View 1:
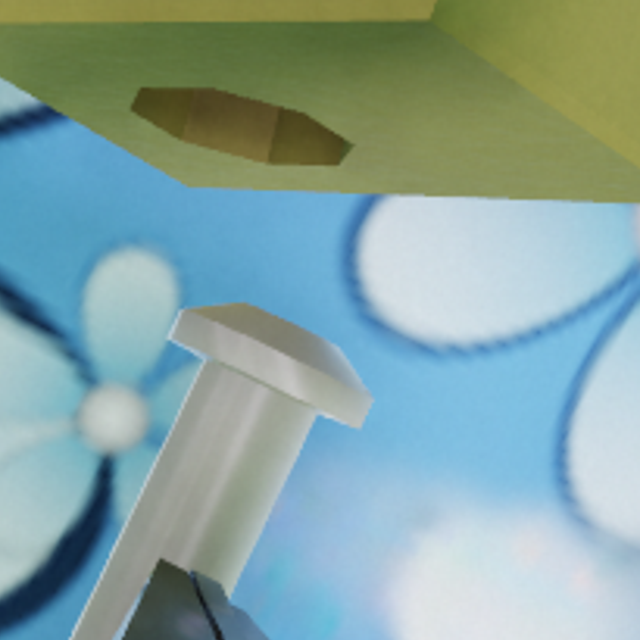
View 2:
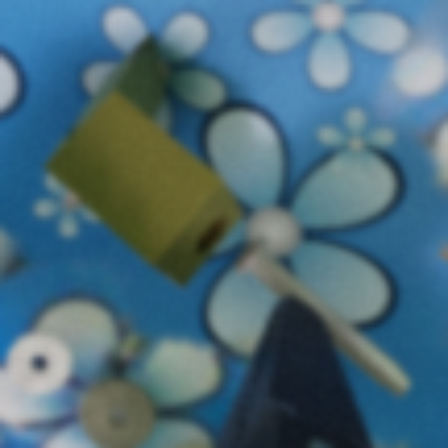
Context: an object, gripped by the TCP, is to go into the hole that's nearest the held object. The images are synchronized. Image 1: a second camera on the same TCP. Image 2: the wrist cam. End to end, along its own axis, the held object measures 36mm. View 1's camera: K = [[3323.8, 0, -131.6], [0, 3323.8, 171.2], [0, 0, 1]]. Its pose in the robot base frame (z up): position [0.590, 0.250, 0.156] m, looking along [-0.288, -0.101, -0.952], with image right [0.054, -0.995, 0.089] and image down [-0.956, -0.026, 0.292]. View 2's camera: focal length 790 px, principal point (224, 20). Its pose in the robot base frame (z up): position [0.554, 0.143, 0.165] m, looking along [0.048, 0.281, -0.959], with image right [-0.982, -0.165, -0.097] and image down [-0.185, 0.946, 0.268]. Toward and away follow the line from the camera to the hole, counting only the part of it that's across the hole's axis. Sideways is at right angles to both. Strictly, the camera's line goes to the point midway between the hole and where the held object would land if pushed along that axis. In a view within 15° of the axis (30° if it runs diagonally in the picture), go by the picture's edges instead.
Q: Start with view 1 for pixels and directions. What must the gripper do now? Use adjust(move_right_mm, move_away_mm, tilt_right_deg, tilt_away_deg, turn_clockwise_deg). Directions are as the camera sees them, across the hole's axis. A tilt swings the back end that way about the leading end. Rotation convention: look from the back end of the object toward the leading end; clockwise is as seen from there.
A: adjust(-3.6, 0.9, 12, -10, 0)
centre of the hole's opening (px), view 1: (240, 127)
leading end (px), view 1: (290, 324)
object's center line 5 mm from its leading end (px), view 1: (232, 444)
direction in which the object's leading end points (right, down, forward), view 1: [0.44, -0.90, 0.03]
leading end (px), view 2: (244, 249)
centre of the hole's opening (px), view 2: (212, 234)
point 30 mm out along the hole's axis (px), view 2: (342, 346)
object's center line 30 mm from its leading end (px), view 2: (378, 365)
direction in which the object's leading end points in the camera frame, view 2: [-0.77, -0.62, 0.16]
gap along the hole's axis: 7.3 mm
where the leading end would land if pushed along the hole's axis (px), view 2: (214, 224)
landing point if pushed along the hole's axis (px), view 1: (333, 142)
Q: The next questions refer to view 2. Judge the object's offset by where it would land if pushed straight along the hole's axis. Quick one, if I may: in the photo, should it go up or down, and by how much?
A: Down, 1.7 mm
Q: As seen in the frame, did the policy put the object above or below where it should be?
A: Above
